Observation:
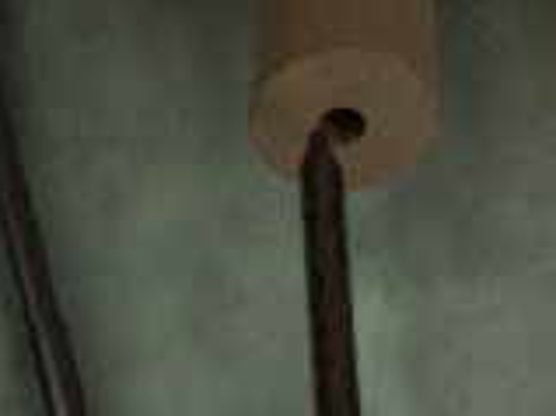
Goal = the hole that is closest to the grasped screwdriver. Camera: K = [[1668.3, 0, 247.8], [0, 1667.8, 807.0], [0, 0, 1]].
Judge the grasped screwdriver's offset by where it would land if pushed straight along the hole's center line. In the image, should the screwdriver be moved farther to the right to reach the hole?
Yes
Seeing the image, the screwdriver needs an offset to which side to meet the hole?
The right
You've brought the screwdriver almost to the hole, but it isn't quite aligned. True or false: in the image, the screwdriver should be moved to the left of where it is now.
False
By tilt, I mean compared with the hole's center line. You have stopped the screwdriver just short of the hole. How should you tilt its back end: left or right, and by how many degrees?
Left, 3°
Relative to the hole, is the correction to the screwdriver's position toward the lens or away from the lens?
Away from the lens
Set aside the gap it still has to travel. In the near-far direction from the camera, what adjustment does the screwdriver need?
Move it farther from the camera.
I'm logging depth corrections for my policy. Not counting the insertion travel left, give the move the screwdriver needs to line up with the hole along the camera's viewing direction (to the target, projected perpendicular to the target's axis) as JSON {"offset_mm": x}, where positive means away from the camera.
{"offset_mm": 4.4}
